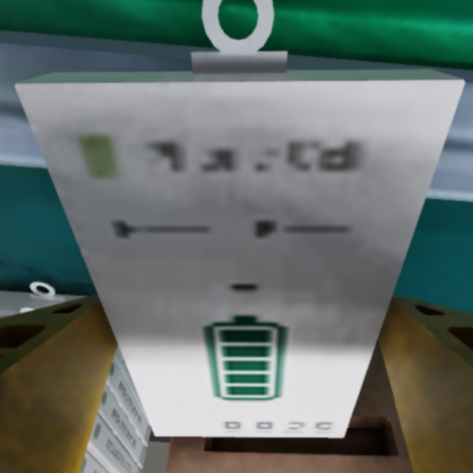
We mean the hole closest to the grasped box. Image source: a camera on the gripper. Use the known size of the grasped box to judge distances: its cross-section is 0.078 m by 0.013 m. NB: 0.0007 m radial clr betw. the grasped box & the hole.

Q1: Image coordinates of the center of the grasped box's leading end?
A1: [249, 421]
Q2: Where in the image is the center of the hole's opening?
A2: [297, 433]
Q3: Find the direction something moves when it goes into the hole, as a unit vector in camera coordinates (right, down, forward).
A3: [0.09, 0.73, 0.68]
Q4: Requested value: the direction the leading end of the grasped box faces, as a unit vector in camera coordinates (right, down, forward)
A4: [0.01, 0.82, 0.57]
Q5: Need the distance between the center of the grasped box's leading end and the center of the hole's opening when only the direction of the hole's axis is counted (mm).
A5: 6
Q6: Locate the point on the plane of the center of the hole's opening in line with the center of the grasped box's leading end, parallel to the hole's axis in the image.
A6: [250, 425]
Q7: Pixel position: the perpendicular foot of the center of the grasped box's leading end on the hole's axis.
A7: [297, 429]
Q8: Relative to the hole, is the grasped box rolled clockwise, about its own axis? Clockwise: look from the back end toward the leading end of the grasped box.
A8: No
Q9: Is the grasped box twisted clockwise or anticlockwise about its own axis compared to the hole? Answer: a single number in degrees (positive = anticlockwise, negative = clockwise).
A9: 2
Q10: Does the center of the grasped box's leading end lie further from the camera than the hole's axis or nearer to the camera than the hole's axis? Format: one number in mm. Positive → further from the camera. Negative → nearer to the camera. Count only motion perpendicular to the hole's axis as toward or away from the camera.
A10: 6
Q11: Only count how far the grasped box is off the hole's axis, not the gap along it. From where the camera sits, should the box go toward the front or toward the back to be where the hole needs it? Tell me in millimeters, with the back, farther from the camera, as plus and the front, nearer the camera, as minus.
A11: -6 mm
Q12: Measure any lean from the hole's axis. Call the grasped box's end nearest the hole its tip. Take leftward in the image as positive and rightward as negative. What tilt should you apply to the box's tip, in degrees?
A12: -5°
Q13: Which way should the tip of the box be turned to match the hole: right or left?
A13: Right
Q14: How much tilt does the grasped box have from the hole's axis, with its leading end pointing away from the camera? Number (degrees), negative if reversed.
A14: -7
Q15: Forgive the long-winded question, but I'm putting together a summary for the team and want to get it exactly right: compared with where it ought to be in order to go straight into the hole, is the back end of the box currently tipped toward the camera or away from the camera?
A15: Away
